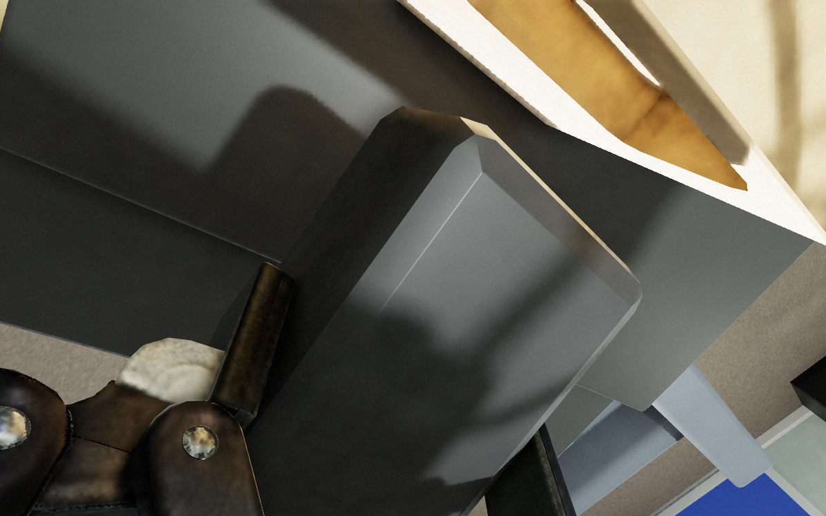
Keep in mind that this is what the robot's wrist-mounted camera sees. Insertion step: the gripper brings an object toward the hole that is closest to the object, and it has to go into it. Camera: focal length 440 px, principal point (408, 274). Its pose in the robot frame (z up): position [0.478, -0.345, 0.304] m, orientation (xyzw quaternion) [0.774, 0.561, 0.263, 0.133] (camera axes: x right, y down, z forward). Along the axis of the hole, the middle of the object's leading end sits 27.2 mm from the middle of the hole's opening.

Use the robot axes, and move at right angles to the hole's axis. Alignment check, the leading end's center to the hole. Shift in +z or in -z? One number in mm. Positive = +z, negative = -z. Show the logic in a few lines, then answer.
Move right ≈ -0.5 mm, along [0.60, 0.54, 0.59]
Move away from the camera ≈ 0.4 mm, along [0.44, 0.39, -0.81]
z: -0.5 × 0.59 + 0.4 × -0.81 = -0.6 mm
So: -0.6
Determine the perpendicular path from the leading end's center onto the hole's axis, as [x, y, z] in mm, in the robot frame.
[-0.1, -0.1, -0.6]
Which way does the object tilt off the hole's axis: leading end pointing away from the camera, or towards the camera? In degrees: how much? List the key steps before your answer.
Leading end at (528, 191)
50 mm back along its center line: (408, 350)
If it were straight, that would be at (416, 341)
The difference has a component of 14.9 px towards the camera
At about 1.57 px/mm, that's 14.9 / 1.57 = 9.5 mm
Its rear end leans asin(9.5 / 50) = 11° that way, so its leading end points away from the camera
So: away, 11 deg
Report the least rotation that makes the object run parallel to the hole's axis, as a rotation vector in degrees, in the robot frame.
[7, 6, 7]
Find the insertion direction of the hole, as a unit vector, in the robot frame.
[-0.66, 0.75, 0.00]
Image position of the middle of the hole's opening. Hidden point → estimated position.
(602, 89)
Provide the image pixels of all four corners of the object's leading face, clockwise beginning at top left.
(408, 101), (484, 114), (645, 278), (552, 233)
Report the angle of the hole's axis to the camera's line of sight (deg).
77 deg
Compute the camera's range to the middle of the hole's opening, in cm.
11.7 cm
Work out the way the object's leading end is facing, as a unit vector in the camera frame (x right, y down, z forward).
[0.59, -0.80, -0.12]
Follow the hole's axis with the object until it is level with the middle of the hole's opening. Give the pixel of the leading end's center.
(604, 90)
